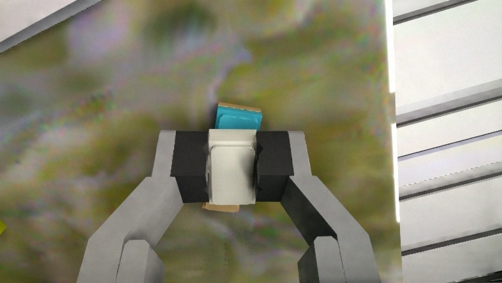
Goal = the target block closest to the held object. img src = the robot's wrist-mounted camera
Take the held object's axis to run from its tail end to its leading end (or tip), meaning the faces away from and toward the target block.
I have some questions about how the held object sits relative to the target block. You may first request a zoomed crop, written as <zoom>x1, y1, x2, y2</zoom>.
<zoom>150, 100, 280, 230</zoom>
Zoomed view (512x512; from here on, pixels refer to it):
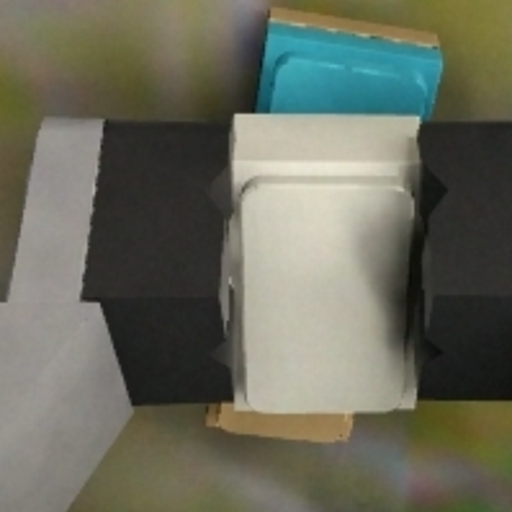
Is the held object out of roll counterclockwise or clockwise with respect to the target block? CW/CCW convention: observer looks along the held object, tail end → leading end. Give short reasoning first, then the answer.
Across its leading end, its midline runs from (237, 235) to (413, 236)
Matched to the target block, that would run from (237, 223) to (411, 248)
So it's rolled about 9° counterclockwise
=> counterclockwise
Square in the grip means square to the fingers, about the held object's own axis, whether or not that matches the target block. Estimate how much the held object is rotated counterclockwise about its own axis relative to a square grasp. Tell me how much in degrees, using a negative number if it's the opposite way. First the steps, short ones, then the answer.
Across its leading end, its midline runs from (237, 235) to (413, 236)
Square in the fingers, that would run from (237, 236) to (413, 235)
So it's rolled about 0°
=> 0
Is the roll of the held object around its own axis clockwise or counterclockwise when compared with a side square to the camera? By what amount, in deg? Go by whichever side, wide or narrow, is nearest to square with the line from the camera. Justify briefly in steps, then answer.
Across its leading end, its midline runs from (237, 235) to (413, 236)
Square to the camera, that would run from (237, 237) to (413, 235)
So it's rolled about 1° clockwise
=> 1° clockwise
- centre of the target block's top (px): (326, 213)
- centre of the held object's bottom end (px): (325, 236)
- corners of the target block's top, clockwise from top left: (275, 54), (432, 79), (369, 350), (230, 333)
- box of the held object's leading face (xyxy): [233, 112, 418, 347]
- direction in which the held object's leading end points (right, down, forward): [-0.06, -0.43, 0.90]
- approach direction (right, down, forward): [-0.06, -0.48, 0.87]
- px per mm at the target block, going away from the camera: 9.3
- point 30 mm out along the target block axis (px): (328, 437)
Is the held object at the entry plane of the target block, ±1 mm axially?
no
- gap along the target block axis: 3.8 mm
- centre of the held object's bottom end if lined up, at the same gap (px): (326, 235)
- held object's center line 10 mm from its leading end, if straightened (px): (326, 301)
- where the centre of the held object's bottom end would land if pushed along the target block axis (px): (325, 213)
